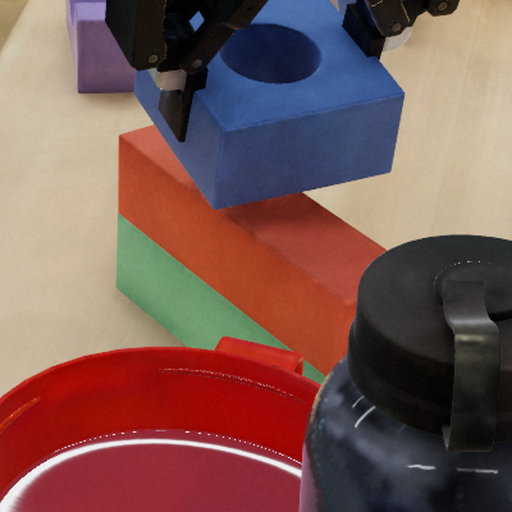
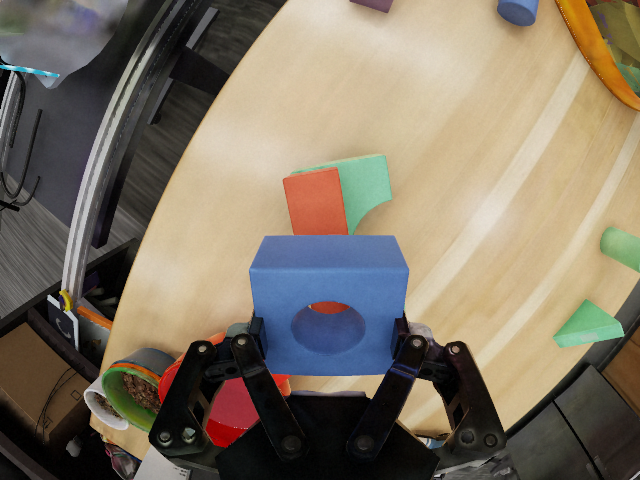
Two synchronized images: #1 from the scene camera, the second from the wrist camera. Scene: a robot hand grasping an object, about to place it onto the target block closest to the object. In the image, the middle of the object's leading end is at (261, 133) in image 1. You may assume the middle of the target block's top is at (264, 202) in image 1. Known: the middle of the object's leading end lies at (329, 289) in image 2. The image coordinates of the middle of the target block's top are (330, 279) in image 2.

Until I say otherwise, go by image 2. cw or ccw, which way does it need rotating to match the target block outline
ccw
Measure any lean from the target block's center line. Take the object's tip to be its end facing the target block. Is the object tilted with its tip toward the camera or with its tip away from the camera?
It's tilted 9° with its tip toward the camera.
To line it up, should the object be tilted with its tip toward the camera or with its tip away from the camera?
Tilt it 9° with its tip away from the camera.
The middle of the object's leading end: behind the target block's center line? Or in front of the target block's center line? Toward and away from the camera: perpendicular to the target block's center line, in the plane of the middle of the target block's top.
In front
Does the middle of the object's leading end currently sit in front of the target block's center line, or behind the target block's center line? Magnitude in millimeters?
5.4 mm in front
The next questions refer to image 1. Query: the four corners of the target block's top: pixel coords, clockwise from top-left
(116, 134), (192, 109), (426, 275), (346, 306)
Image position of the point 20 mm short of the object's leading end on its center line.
(266, 91)
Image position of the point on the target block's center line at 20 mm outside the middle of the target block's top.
(267, 157)
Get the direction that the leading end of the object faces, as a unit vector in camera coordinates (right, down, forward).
[-0.10, 0.75, 0.65]
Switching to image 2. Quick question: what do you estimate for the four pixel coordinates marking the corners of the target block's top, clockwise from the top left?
(280, 180), (337, 168), (369, 356), (324, 363)
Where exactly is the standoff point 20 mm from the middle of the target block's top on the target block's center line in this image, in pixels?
(330, 291)
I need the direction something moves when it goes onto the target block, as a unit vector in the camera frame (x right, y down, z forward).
[0.03, -0.29, 0.95]
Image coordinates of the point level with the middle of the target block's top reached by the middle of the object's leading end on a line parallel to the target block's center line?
(329, 272)
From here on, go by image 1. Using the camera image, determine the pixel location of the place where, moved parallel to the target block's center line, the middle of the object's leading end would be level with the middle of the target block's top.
(257, 195)
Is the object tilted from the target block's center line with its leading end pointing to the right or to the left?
Left
